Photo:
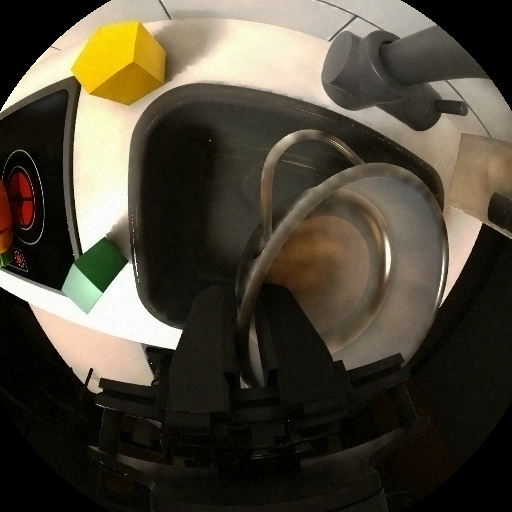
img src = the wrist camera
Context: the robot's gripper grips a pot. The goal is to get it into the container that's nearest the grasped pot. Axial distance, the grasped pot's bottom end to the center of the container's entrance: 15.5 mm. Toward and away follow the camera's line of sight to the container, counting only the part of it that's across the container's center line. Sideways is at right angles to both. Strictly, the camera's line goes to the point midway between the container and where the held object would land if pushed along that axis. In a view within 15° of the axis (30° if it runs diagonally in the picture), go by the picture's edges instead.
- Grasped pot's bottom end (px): [323, 279]
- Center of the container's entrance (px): [308, 253]
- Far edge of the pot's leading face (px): [350, 322]
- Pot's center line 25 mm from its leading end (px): [346, 294]
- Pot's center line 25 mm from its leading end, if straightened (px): [338, 306]
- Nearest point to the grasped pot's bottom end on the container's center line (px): [316, 266]
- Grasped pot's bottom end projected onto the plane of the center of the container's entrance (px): [315, 266]

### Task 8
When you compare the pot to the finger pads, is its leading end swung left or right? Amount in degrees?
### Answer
8° left

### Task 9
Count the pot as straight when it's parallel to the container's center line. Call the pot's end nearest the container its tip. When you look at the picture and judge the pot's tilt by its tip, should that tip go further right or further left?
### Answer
The tip should go further right.

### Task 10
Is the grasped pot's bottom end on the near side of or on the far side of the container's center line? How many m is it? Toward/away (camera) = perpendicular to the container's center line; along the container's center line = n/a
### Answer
0.0121 m to the far side

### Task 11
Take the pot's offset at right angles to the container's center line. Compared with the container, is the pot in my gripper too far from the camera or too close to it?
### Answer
It's too far from the camera.

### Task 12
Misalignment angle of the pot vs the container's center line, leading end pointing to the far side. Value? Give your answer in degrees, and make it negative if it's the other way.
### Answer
8
